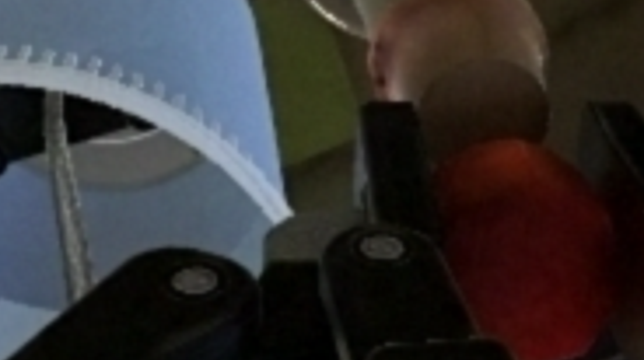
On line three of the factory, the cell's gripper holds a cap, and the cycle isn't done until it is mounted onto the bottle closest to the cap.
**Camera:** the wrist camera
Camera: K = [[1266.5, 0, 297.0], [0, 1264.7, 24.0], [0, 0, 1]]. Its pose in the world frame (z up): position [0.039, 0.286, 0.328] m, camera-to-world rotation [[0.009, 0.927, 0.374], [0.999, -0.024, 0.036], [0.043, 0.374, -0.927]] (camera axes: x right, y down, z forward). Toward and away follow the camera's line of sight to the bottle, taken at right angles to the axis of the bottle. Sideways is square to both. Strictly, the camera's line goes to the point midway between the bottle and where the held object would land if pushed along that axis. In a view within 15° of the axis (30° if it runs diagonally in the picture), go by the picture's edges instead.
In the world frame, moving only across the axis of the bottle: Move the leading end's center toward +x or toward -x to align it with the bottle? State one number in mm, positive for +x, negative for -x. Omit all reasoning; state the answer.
-10.3

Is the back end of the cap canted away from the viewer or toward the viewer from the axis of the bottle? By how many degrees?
toward, 5°

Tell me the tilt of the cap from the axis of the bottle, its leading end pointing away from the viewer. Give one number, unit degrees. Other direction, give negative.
5

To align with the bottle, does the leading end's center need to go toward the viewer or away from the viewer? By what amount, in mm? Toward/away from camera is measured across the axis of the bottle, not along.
toward, 9.9 mm

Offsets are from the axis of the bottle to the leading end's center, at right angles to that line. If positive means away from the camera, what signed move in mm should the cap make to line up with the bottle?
-9.9 mm

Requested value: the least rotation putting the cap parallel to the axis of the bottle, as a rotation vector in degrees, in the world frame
[0, 5, 0]

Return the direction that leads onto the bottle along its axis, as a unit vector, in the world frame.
[0.00, 0.00, -1.00]

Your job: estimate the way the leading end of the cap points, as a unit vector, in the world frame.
[0.09, 0.01, -1.00]
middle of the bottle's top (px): [483, 120]
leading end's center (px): [500, 228]
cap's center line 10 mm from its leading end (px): [516, 265]
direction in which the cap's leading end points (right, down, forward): [-0.03, -0.29, 0.96]
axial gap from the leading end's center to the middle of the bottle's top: 10.4 mm
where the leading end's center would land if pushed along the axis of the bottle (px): [485, 188]
